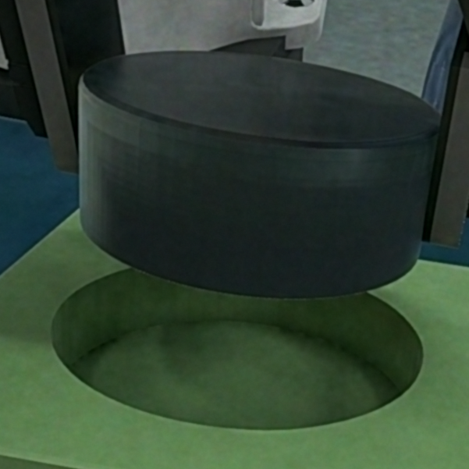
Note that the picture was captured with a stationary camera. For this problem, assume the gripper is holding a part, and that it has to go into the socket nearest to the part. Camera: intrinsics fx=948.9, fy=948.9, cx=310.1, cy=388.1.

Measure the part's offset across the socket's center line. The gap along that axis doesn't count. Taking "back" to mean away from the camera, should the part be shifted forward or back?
forward
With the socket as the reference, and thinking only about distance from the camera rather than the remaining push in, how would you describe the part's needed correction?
Closer to the camera
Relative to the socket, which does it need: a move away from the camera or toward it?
toward
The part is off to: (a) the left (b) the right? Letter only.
b
